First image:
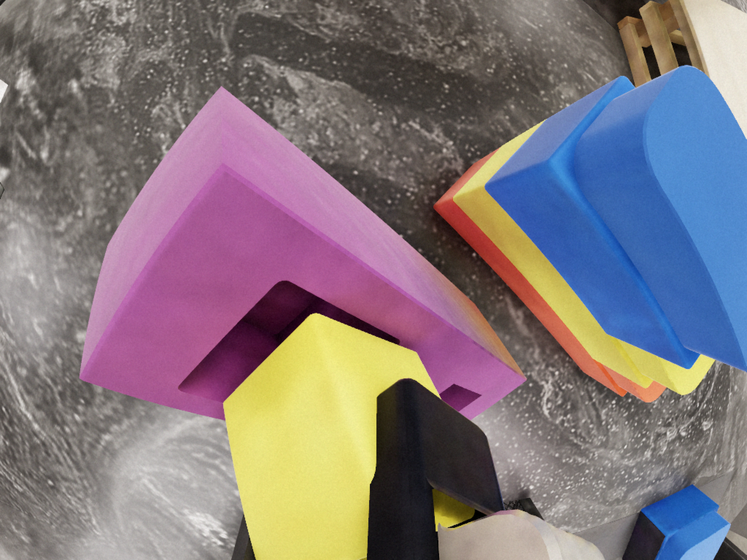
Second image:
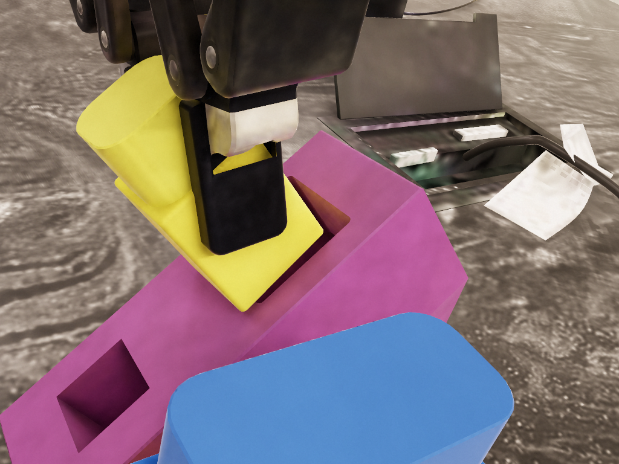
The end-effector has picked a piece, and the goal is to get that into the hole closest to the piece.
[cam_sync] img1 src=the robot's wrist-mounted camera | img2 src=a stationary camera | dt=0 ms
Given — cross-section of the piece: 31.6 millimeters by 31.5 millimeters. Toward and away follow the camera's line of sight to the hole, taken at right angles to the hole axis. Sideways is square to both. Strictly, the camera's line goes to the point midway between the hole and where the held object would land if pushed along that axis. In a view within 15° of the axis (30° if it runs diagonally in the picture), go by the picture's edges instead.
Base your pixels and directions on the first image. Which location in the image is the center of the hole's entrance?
(291,367)
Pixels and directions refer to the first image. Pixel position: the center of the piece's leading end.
(322,379)
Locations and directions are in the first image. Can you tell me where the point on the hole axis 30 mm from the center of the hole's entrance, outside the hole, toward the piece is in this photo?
(337,509)
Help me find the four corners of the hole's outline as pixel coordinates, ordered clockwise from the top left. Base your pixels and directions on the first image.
(282,277), (403,341), (299,419), (175,389)
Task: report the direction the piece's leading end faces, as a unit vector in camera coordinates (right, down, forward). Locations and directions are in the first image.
[-0.35, -0.66, 0.66]
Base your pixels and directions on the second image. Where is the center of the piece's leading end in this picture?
(255,249)
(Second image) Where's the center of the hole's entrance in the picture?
(275,234)
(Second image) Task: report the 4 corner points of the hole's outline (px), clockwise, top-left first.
(206,248), (290,174), (352,219), (259,305)
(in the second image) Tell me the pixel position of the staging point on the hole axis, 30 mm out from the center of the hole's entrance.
(221,164)
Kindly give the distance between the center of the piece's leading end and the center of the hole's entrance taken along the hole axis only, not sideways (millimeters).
1.8 mm
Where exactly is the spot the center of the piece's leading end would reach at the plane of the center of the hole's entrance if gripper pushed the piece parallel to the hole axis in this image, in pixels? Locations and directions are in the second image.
(258,253)
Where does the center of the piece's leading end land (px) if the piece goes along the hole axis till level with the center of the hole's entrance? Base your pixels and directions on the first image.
(319,372)
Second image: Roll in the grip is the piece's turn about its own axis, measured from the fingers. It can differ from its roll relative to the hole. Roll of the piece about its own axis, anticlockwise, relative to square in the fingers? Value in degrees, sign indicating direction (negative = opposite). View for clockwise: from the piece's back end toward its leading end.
0
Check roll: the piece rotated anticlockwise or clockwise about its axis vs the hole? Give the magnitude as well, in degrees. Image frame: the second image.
anticlockwise, 4°
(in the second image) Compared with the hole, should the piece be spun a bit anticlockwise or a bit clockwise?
clockwise
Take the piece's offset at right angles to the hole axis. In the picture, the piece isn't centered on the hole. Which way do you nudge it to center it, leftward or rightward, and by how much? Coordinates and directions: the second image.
Rightward, 7.1 mm
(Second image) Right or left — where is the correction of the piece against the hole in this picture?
Right
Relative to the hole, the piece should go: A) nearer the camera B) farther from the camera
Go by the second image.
B
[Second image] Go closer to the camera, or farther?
Farther.
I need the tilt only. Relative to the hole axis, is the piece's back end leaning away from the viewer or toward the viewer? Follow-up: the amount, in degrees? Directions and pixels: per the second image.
0°
